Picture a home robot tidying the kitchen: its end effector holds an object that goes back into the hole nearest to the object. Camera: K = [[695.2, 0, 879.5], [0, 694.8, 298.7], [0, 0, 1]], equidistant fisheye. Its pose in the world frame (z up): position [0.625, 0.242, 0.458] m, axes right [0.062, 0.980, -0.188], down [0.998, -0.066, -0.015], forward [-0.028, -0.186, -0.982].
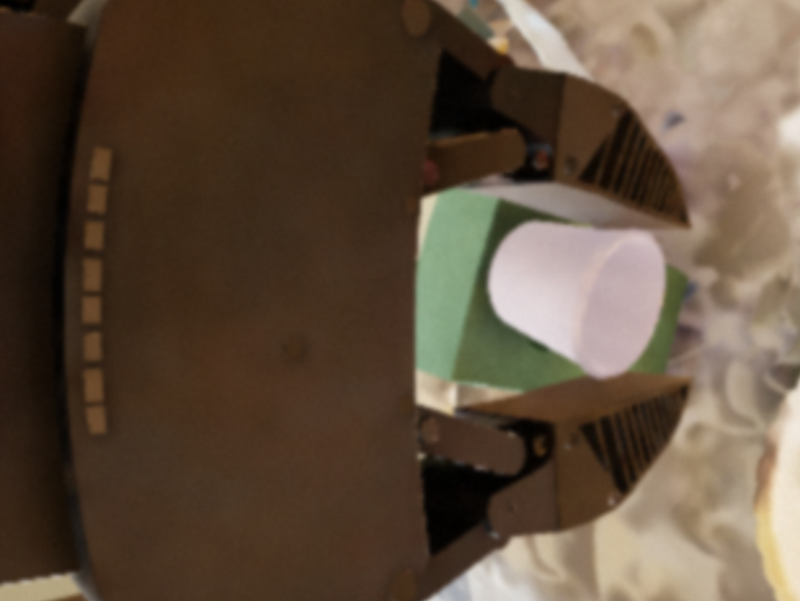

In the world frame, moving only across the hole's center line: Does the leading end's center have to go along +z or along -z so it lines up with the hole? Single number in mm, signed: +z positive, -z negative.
-25.3
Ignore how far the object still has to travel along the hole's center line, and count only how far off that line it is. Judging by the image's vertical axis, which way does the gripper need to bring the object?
Down
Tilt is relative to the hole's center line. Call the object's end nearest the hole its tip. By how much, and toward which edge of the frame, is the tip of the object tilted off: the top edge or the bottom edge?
5° toward the top edge
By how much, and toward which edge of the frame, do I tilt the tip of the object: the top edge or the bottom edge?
5° toward the bottom edge
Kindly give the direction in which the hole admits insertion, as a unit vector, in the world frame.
[-0.24, -0.97, 0.00]
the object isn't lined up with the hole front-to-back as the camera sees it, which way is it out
forward, toward the camera
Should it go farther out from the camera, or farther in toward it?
Farther out from the camera, 25.8 mm.
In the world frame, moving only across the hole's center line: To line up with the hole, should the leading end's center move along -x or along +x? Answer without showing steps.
+x
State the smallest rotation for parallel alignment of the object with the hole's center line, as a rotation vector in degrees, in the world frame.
[0, 0, 5]
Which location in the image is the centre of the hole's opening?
[555, 294]
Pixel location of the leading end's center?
[521, 271]
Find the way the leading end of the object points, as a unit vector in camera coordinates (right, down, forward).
[-0.95, -0.26, 0.19]
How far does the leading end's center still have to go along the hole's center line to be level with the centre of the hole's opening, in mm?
5.4 mm
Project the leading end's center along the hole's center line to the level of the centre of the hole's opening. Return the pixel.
[508, 268]
